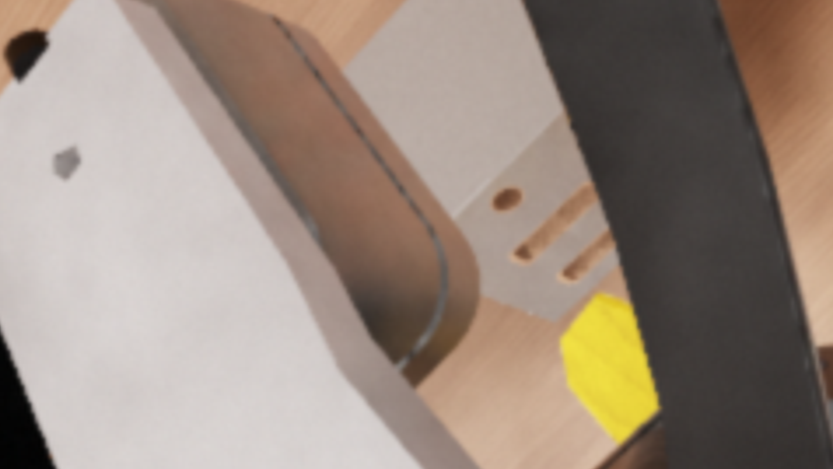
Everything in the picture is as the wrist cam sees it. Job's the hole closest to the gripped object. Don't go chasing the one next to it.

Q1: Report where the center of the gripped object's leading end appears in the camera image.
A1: [584, 316]
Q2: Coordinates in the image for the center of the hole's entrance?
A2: [557, 223]
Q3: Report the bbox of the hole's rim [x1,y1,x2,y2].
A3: [514, 184, 600, 261]
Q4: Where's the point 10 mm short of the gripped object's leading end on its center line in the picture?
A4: [611, 356]
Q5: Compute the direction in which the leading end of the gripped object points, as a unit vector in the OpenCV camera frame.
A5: [-0.48, -0.67, 0.57]
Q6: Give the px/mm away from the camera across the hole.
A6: 3.2
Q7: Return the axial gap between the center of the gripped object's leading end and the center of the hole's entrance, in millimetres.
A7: 21.2
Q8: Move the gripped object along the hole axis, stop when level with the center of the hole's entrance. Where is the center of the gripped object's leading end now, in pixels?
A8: [540, 233]
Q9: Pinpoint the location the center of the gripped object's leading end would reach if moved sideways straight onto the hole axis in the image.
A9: [602, 305]
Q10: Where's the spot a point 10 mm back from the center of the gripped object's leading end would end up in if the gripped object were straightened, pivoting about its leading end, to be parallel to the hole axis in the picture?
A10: [607, 358]
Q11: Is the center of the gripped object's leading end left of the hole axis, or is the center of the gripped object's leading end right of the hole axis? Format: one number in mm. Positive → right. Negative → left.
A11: -3.8
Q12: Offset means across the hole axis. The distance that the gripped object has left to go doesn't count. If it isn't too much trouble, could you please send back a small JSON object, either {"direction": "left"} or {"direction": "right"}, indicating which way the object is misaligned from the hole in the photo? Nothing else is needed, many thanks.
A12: {"direction": "left"}
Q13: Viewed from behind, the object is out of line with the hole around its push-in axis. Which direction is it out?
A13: Counterclockwise
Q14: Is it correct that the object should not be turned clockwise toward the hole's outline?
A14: No
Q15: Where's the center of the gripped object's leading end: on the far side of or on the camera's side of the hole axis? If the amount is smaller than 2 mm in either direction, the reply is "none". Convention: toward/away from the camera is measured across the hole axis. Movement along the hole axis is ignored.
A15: none
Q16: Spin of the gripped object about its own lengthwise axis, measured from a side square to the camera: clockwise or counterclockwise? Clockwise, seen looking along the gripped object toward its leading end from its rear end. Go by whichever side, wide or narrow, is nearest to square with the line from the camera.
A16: Counterclockwise
